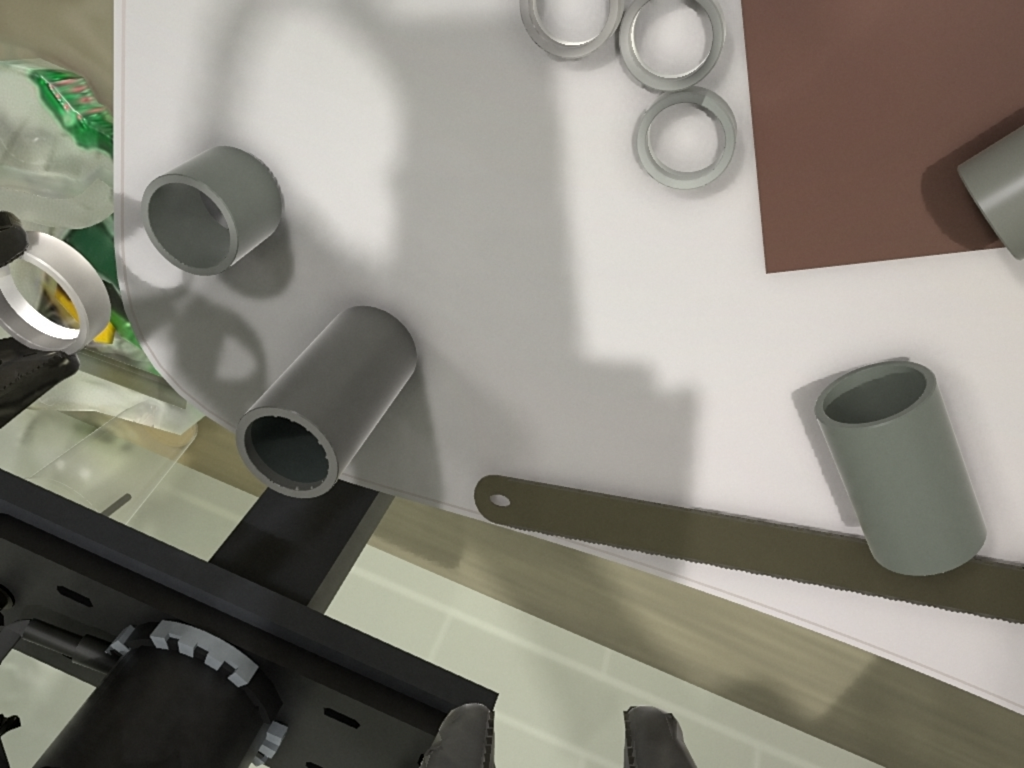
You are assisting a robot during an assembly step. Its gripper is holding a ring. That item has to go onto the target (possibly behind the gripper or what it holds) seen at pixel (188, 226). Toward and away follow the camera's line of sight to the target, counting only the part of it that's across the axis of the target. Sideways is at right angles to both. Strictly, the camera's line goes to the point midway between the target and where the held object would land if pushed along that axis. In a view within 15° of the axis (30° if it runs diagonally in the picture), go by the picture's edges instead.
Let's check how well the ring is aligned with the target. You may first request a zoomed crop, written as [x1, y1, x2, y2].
[0, 90, 430, 520]
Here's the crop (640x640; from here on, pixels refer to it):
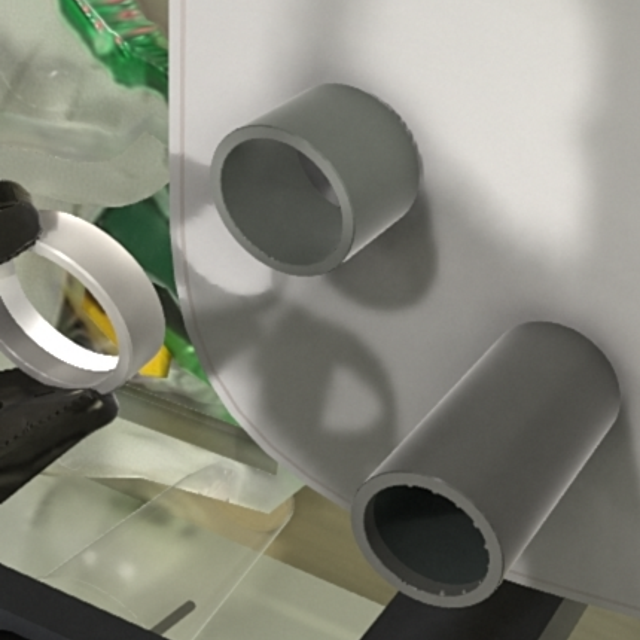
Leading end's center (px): (83, 291)
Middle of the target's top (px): (280, 203)
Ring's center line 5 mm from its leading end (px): (60, 308)
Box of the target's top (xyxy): [208, 124, 354, 277]
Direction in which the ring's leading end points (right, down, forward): [0.27, -0.58, 0.77]
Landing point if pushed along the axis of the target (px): (219, 206)

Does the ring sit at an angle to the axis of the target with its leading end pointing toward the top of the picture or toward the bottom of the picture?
Up

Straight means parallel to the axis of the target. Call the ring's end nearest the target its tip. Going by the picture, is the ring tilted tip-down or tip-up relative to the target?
tip-up

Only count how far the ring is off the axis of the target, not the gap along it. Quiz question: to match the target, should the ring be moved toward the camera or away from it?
Toward it

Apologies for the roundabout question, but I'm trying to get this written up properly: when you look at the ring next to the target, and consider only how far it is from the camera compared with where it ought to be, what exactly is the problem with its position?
It's too far from the camera

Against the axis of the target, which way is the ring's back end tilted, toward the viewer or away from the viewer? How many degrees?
Away, 2.0°
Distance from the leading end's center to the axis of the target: 12.0 mm
